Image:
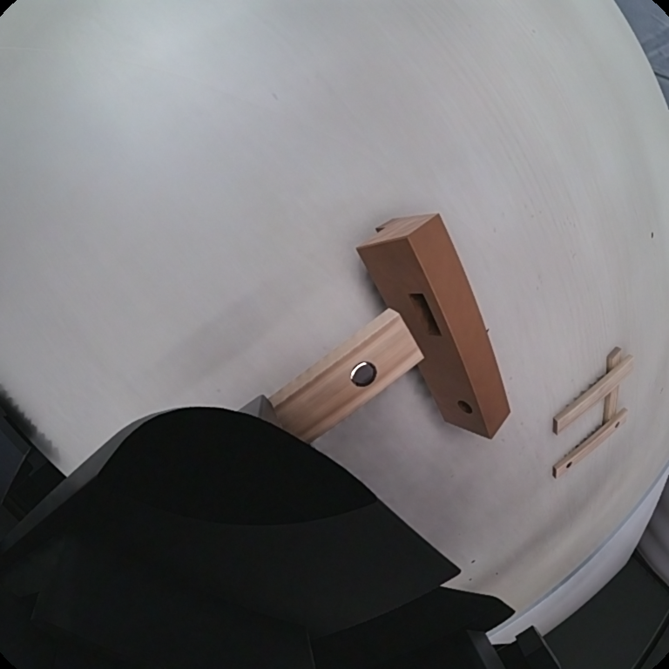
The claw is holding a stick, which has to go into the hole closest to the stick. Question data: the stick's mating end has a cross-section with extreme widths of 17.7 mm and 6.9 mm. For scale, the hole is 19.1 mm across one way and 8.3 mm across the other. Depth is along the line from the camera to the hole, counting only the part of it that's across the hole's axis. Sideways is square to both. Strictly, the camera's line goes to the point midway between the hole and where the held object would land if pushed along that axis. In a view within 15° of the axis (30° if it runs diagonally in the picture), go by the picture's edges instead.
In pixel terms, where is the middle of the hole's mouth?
(425, 315)
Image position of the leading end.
(407, 333)
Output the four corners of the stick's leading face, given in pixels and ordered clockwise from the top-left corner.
(388, 307), (399, 312), (424, 357), (414, 350)
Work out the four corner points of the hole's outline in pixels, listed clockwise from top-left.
(407, 293), (422, 293), (442, 336), (427, 334)
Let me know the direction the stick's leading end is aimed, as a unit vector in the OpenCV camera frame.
[0.80, -0.60, 0.04]
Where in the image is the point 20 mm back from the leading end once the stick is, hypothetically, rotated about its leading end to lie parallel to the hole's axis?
(360, 376)
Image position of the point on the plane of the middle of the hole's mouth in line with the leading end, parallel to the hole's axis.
(443, 297)
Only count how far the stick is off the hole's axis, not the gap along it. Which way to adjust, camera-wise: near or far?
Far.
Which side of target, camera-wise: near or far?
Near.
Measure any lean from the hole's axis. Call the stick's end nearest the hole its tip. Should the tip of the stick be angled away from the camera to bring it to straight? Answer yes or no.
yes
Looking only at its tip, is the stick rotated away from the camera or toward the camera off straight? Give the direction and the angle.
Toward the camera, 16°
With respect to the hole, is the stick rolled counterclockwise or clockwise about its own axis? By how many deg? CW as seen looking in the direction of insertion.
Clockwise, 2°
